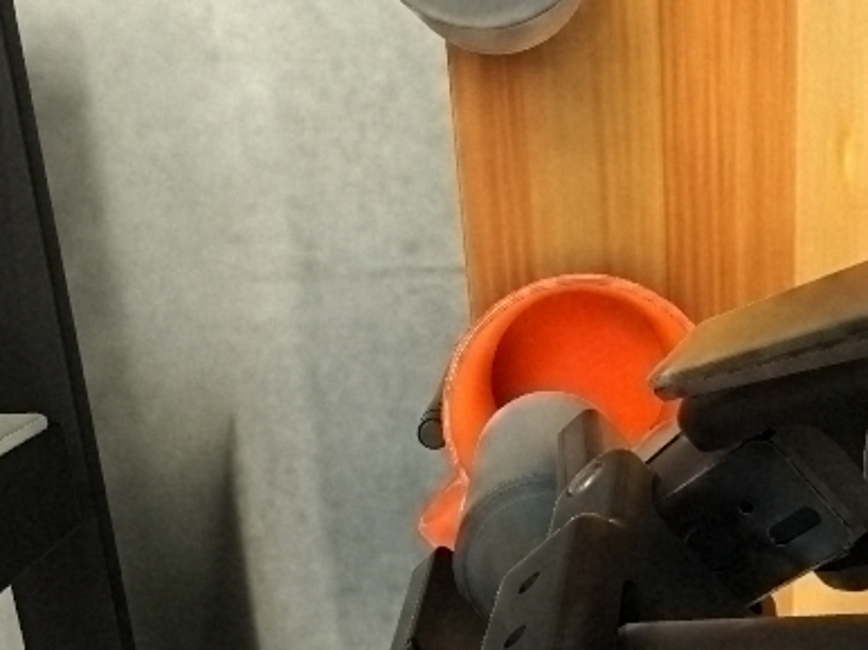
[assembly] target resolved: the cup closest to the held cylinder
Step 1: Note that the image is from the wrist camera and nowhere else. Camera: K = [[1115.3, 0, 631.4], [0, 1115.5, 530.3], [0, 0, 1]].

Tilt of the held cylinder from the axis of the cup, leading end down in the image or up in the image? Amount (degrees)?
0 degrees
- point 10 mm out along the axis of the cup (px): [586, 430]

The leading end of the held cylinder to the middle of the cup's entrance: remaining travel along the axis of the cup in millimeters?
Hard to tell when looking along the axis: about 14 to 38 mm. A look from the side would settle it.
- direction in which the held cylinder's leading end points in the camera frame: [-0.06, -0.34, 0.94]
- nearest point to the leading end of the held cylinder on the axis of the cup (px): [588, 444]
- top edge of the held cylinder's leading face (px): [548, 390]
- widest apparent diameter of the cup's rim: 265 px
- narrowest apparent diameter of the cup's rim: 256 px
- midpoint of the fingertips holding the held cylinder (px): [546, 531]

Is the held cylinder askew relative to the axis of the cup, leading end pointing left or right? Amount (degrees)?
right, 1 degree
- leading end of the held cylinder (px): [550, 463]
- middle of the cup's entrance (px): [584, 418]

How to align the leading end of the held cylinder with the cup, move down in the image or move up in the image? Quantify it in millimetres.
up, 3.7 mm

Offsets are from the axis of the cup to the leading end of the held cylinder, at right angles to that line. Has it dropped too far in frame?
Yes
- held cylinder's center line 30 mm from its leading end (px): [549, 515]

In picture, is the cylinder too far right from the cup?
No

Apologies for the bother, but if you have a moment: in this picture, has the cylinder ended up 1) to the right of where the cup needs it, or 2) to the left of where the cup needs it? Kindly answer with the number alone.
2
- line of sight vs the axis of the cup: 14 degrees
